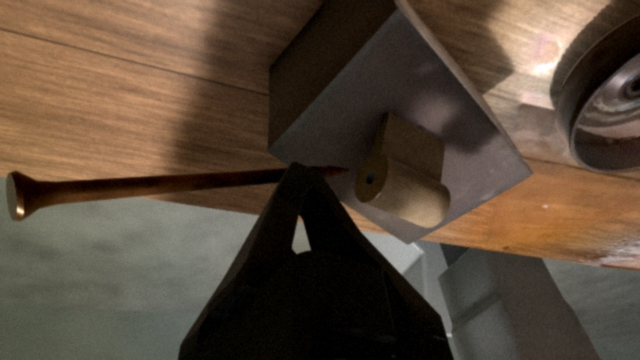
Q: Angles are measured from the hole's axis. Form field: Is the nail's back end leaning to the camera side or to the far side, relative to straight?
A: The back end leans 25° to the camera side.
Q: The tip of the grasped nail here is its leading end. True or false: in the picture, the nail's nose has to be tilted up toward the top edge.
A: False
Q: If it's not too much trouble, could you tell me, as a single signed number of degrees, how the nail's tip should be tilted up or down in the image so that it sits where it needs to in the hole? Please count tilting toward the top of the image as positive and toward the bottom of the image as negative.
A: -17°
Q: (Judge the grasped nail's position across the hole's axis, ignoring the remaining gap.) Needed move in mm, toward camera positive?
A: 2 mm
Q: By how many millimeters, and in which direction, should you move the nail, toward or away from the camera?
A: 2 mm toward the camera
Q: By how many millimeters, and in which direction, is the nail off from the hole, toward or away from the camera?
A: 2 mm away from the camera
